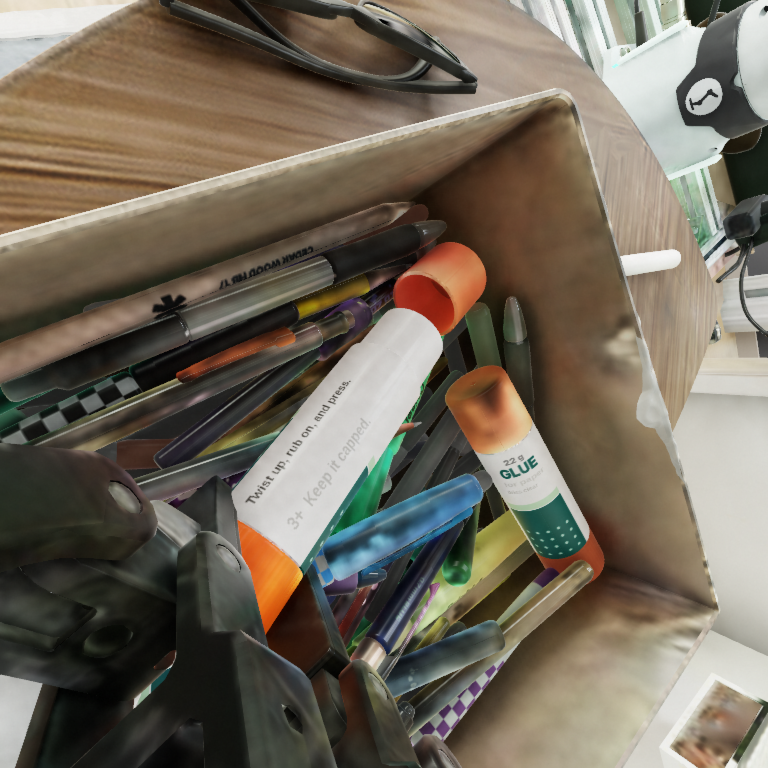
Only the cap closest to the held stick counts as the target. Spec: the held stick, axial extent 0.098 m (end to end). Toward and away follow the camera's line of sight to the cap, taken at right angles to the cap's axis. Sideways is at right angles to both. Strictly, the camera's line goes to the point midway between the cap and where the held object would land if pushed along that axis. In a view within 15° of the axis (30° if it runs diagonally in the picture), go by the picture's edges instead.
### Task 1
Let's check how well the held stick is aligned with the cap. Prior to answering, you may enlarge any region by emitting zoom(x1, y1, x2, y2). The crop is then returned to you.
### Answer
zoom(150, 170, 530, 550)
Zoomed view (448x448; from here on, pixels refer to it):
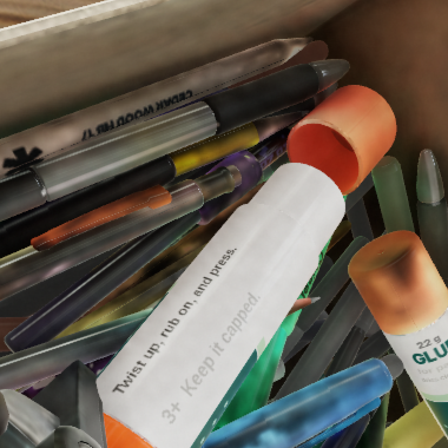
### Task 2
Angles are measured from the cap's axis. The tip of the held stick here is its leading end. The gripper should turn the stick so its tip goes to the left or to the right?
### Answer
So the tip goes to the right.
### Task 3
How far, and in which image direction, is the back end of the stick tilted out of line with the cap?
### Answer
5° to the right
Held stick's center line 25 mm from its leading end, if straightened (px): (257, 249)
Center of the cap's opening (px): (323, 159)
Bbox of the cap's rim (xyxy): [289, 123, 359, 193]
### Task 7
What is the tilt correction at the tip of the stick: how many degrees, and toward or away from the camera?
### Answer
2° away from the camera
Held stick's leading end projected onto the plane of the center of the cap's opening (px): (333, 169)
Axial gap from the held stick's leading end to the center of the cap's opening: 15 mm
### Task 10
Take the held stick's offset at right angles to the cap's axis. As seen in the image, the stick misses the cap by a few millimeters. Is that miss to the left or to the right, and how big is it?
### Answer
To the right, 4 mm
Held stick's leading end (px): (307, 196)
